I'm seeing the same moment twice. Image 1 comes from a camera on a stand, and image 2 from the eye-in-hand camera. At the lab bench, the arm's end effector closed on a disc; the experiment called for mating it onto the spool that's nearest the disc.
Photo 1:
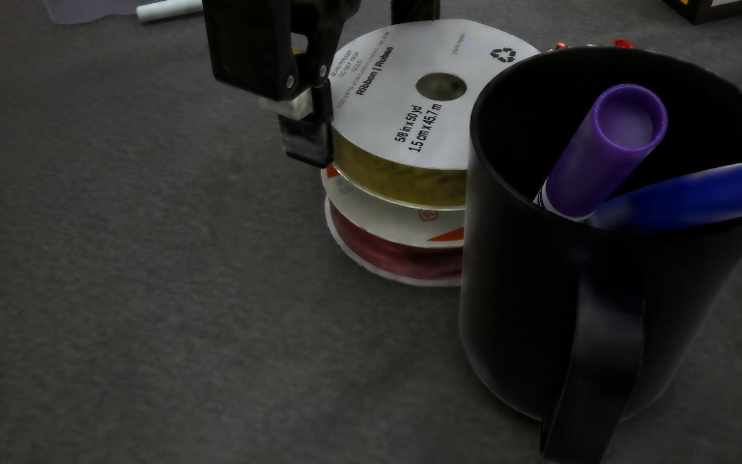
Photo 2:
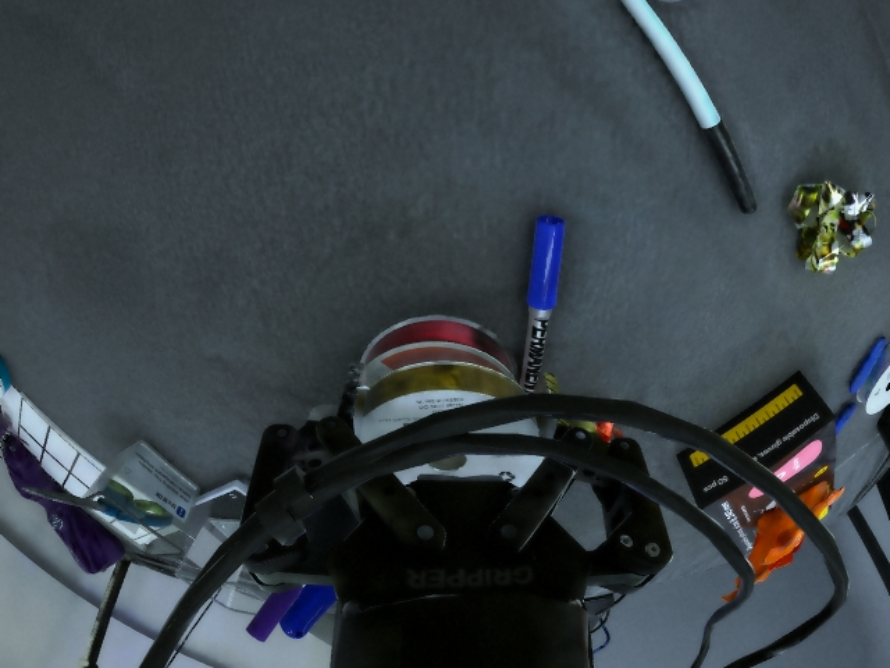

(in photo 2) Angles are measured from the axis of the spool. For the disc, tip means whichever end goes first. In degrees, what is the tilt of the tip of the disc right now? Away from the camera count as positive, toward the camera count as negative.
-2°

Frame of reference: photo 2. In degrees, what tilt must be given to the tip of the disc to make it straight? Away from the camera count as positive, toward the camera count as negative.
+2°

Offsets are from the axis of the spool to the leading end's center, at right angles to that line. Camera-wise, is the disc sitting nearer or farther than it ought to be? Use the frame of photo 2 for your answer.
nearer

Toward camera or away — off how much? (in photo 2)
1.5 mm toward the camera.

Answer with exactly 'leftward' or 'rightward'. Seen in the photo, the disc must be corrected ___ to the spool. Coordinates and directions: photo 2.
leftward

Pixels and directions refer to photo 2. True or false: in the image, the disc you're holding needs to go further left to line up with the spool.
True

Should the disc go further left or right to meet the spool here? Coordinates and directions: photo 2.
left
